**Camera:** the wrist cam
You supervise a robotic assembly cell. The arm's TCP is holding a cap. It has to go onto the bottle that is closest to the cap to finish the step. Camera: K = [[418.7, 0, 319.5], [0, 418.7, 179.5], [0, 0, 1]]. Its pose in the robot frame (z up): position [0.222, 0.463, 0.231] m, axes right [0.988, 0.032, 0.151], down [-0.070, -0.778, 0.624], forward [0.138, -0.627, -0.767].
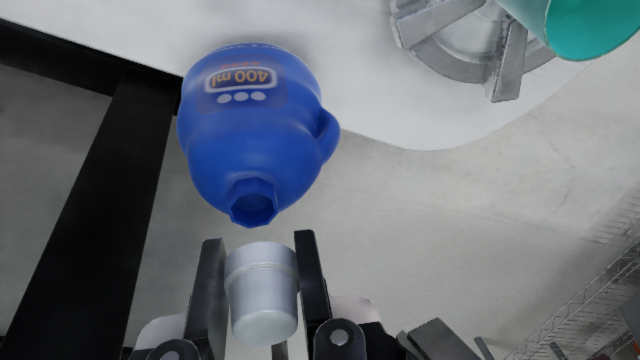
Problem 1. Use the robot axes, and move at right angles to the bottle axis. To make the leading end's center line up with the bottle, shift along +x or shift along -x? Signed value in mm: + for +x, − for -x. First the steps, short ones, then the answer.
Move right ≈ -2.2 mm, along [1.00, -0.03, 0.00]
Move farther from the camera ≈ -0.1 mm, along [-0.03, -1.00, 0.00]
x: -2.2 × 1.0 + -0.1 × -0.03 = -2.2 mm
Final answer: -2.2
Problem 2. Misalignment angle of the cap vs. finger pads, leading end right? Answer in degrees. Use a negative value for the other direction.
-2
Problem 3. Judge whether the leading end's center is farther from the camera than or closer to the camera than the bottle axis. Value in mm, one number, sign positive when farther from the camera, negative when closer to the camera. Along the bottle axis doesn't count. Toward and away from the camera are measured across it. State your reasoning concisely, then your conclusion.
Leading end at [261, 265], bottle at [252, 210]
Gap along the axis ≈ 27.1 mm
Pushed straight on, it lands at [258, 210]
Its miss has a component of 0.2 px farther from the camera
Scale that way ≈ 1.93 px/mm
Offset = 0.2 / 1.93 = 0.1 mm
Final answer: 0.1
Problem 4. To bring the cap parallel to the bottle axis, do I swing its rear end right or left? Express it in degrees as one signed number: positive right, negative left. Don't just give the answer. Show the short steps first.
Leading end at [261, 265]
20 mm back along its center line: [265, 319]
If it were straight, that would be at [264, 318]
The difference has a component of 0.3 px right
At about 3.42 px/mm, that's 0.3 / 3.42 = 0.1 mm
Its rear end leans asin(0.1 / 20) = 0° that way
Final answer: 0
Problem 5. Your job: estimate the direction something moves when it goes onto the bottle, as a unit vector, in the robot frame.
[0.00, 0.00, -1.00]
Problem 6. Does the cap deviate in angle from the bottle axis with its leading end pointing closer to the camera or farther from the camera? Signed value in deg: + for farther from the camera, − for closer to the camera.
-2
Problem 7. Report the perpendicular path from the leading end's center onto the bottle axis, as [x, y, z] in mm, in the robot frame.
[-2.2, 0.2, 0.0]
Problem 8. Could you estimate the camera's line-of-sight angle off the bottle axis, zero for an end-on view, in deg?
43°
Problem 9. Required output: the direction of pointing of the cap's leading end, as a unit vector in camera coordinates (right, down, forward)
[-0.15, -0.65, 0.75]
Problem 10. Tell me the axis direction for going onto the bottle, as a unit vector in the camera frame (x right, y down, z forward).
[-0.15, -0.62, 0.77]
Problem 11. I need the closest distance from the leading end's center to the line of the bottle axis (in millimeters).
2.2 mm
